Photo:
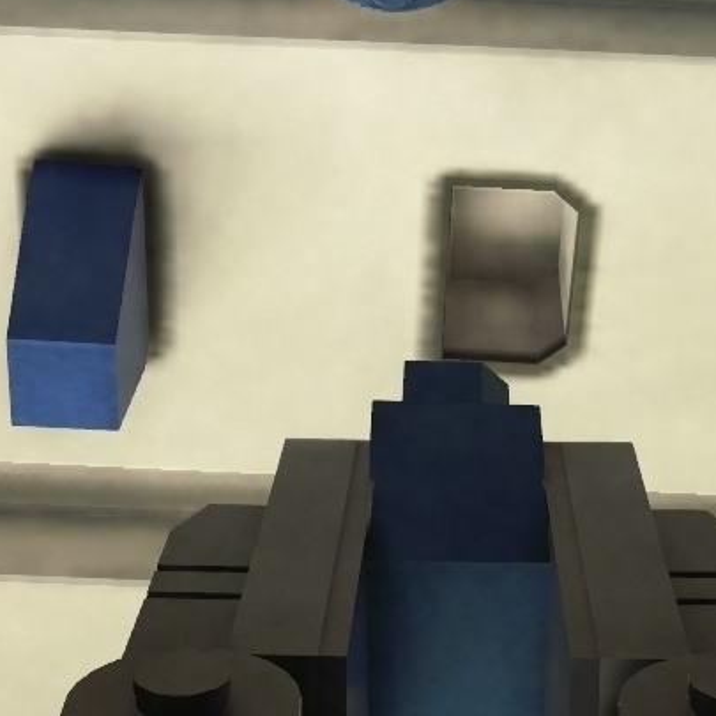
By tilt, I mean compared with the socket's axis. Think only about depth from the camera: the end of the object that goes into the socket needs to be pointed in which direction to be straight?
Toward the camera
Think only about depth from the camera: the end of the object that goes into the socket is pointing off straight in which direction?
Away from the camera
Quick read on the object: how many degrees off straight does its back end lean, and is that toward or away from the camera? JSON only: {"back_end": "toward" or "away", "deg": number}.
{"back_end": "toward", "deg": 7}
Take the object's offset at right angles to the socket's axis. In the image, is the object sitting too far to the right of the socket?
No
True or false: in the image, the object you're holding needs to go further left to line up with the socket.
False
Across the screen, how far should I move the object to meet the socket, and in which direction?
4.8 mm to the right
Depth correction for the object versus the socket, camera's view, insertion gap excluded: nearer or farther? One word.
farther
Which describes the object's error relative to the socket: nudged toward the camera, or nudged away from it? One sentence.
It's nudged toward the camera.
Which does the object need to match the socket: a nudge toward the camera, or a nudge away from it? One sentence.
It needs a nudge away from the camera.
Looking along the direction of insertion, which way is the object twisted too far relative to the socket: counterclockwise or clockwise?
counterclockwise
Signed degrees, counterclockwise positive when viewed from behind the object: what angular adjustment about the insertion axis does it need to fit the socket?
-3
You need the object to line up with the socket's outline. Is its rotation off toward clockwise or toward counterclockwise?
It's off toward counterclockwise.
